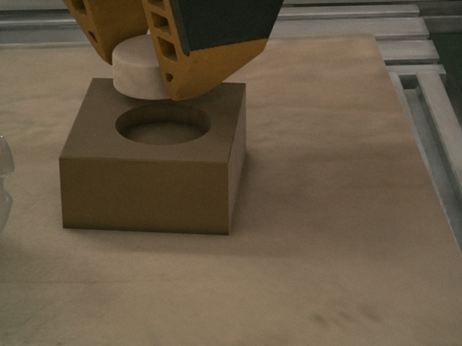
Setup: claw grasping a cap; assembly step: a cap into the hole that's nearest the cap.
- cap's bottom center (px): (159, 81)
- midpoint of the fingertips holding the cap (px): (149, 80)
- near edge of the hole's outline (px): (164, 144)
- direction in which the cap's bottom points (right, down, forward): [0.04, 0.90, 0.44]
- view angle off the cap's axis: 67°
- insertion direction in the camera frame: [0.00, 0.89, 0.46]
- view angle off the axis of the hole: 65°
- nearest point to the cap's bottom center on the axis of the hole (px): (163, 109)
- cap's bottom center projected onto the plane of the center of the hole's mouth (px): (159, 94)
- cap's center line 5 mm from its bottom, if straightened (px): (159, 69)
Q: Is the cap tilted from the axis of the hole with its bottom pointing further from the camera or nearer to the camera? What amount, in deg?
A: nearer, 1°
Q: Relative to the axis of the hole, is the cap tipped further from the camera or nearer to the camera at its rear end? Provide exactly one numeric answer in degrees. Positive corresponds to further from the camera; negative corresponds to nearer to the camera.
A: 1
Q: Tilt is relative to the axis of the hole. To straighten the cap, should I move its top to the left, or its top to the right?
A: Top to the right
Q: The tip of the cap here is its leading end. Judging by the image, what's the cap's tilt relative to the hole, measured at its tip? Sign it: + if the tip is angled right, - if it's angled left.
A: 2°
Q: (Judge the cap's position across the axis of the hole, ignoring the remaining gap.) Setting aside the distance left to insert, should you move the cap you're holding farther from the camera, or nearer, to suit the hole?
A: Nearer
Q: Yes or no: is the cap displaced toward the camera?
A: No
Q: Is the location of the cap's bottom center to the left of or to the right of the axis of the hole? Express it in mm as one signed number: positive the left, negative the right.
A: 1.2
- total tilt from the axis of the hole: 2°
